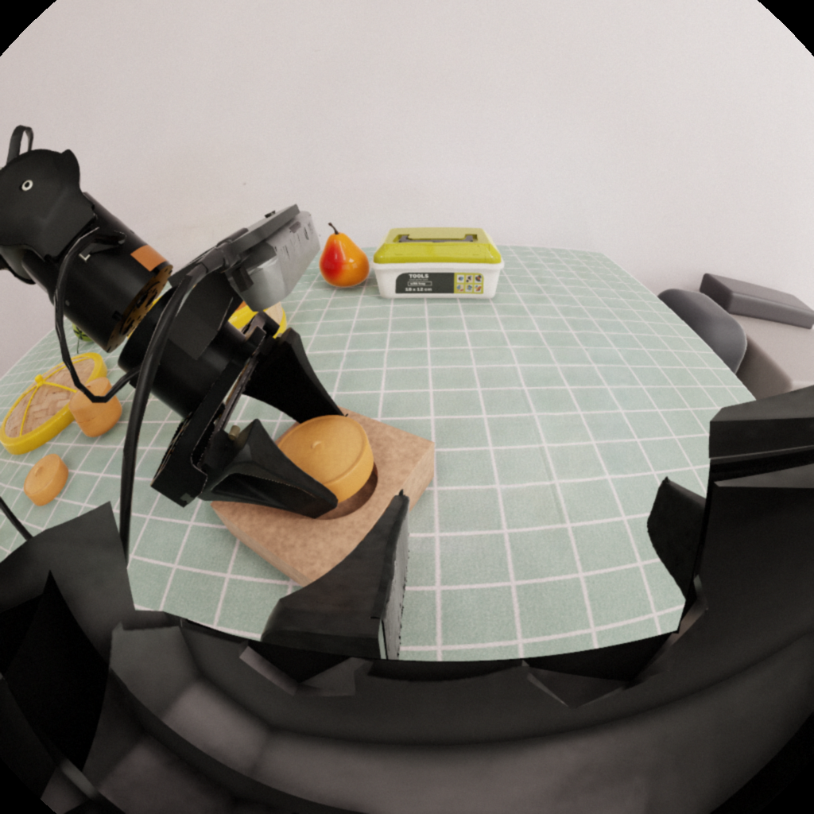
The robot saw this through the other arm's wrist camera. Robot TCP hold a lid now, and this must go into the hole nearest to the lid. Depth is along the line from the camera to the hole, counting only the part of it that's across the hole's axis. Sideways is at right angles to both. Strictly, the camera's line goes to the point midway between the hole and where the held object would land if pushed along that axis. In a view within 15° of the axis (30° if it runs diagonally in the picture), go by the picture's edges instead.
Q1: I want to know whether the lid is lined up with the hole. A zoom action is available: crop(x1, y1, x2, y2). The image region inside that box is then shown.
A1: crop(250, 390, 450, 590)
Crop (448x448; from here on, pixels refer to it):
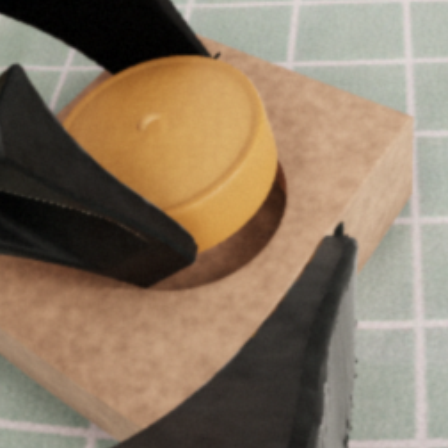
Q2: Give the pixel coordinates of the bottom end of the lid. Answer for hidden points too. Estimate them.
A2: [173, 173]
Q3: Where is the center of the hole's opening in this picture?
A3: [178, 198]
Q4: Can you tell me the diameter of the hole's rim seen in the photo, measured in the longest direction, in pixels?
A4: 216 px
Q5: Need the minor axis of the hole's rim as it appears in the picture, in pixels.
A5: 167 px
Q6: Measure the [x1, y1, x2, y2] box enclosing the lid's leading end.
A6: [74, 96, 277, 263]
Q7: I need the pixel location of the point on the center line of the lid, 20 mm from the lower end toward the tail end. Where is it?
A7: [150, 125]
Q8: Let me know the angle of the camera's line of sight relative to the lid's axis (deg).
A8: 45°
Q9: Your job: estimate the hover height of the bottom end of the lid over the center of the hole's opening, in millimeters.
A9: 6 mm
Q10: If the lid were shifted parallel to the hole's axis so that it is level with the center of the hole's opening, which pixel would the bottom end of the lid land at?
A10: [177, 187]
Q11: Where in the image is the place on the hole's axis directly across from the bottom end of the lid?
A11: [174, 184]
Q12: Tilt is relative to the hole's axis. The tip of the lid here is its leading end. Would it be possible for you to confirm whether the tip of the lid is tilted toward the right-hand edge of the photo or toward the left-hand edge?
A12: It is tilted toward the right-hand edge.
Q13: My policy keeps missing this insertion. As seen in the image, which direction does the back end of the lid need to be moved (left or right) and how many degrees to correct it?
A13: Right, 6 degrees
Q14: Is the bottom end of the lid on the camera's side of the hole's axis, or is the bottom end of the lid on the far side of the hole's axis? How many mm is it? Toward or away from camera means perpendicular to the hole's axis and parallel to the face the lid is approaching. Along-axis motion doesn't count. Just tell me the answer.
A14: Far side, 4 mm
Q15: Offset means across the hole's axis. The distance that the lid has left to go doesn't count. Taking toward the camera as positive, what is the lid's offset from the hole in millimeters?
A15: -4 mm
